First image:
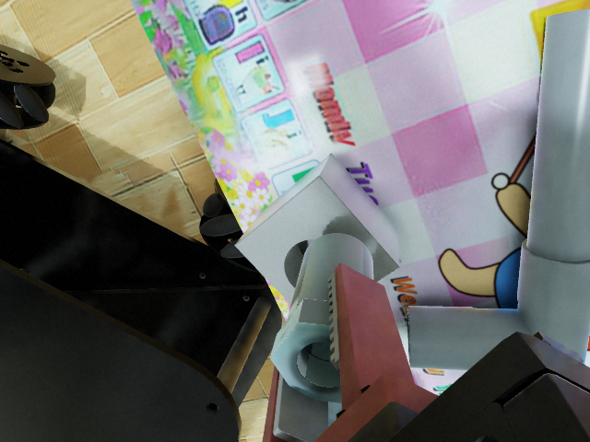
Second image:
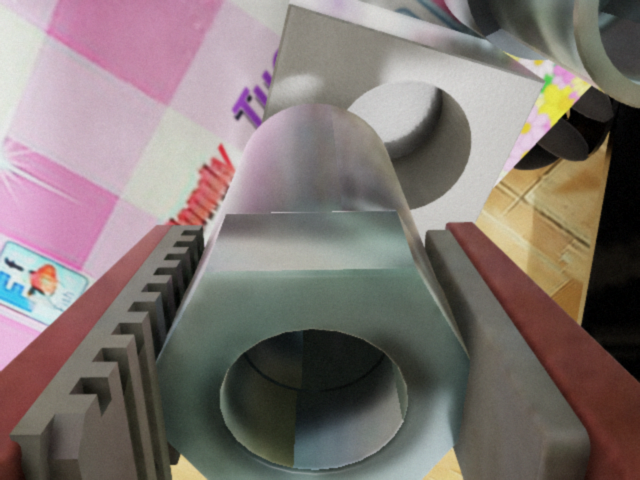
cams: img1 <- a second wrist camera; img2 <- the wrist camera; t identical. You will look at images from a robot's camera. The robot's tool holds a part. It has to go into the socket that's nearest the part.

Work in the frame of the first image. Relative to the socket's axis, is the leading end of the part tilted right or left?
Left
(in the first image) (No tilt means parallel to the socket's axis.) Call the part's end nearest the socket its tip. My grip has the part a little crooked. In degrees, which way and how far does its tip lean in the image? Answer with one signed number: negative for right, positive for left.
3°
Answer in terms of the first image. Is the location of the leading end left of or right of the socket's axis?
Right
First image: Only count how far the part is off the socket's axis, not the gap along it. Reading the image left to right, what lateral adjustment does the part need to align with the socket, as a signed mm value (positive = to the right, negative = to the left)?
-9.7 mm
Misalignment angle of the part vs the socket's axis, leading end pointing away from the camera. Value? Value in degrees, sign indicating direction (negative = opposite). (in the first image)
-2
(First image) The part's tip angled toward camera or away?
toward
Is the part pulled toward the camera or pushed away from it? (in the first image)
pulled
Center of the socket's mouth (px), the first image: [315, 269]
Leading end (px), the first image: [337, 264]
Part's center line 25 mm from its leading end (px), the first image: [334, 295]
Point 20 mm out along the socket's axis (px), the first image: [309, 288]
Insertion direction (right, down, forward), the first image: [0.20, -0.37, 0.91]
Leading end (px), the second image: [315, 179]
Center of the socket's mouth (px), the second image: [401, 150]
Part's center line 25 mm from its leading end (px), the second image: [315, 233]
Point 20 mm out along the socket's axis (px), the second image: [413, 183]
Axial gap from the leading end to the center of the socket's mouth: 23.9 mm
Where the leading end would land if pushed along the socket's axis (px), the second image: [316, 139]
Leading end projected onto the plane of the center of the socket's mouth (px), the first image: [342, 242]
